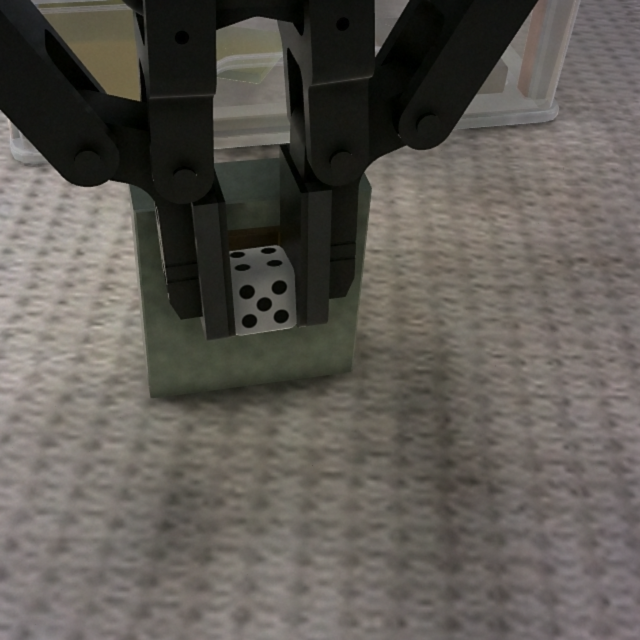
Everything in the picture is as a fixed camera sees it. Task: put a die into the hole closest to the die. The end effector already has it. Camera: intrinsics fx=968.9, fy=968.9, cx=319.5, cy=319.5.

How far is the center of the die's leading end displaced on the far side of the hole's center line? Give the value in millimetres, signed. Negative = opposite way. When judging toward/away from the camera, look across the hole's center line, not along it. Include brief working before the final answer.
Leading end at (252, 275), hole at (247, 265)
Gap along the axis ≈ 9.3 mm
Pushed straight in, it lands at (245, 252)
Its miss has a component of 13.4 px towards the camera
Scale that way ≈ 3.1 px/mm
Offset = 13.4 / 3.1 = 4.3 mm
Answer: -4.3
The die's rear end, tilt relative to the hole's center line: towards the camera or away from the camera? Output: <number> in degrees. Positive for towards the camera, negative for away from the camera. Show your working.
If it were straight, the die would be seen about 40° from end-on
It's seen about 26° from end-on
Its rear end leans 40 - 26 = 14° towards the camera, so its leading end points away from the camera
Answer: 14
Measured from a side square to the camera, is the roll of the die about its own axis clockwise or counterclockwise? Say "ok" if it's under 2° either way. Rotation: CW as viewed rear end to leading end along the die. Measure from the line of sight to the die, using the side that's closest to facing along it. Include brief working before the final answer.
Across its leading end, its midline runs from (220, 280) to (283, 271)
Square to the camera, that would run from (222, 288) to (281, 263)
So it's rolled about 17° clockwise
Answer: clockwise
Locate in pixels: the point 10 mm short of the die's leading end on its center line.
(259, 293)
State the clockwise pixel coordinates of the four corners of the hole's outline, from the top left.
(207, 238), (286, 230), (284, 291), (209, 300)
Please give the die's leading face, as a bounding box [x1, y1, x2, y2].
[217, 242, 285, 309]
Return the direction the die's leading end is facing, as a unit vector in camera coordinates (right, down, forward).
[-0.23, -0.45, 0.86]
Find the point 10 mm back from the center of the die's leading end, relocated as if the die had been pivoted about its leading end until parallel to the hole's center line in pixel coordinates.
(260, 302)
